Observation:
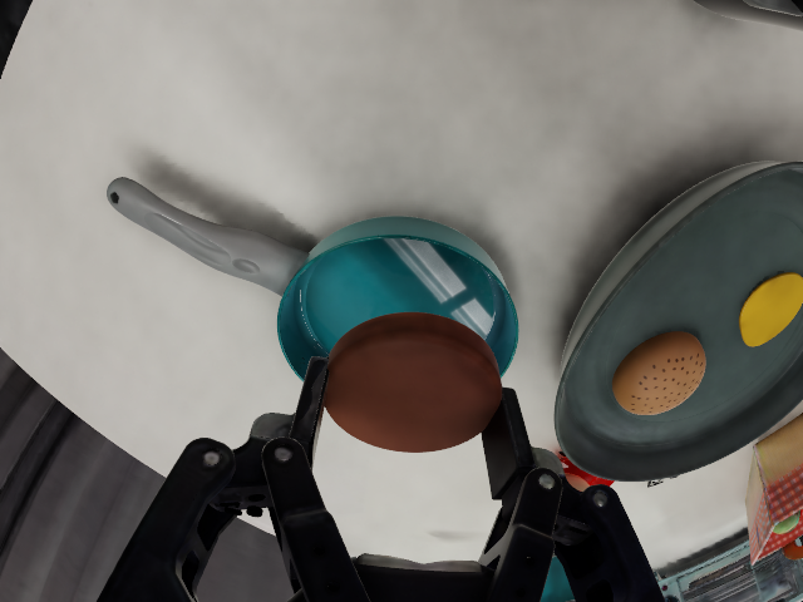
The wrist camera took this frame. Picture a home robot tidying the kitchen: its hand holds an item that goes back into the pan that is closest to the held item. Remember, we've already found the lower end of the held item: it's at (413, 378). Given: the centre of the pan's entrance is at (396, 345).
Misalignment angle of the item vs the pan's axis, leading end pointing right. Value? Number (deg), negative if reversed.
0
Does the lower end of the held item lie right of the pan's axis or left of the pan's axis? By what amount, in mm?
right, 7.7 mm
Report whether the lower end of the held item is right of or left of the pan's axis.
right
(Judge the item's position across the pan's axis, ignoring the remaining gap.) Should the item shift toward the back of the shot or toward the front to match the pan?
Toward the back
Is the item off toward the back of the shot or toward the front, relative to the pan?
Toward the front
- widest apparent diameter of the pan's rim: 236 px
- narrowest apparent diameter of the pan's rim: 178 px
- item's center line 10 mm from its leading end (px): (412, 398)
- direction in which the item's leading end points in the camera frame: [0.04, -0.59, 0.80]
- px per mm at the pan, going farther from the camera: 1.6
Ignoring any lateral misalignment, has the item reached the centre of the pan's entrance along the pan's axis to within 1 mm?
no
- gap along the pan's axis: 35.2 mm
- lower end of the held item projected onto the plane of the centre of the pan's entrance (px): (414, 318)
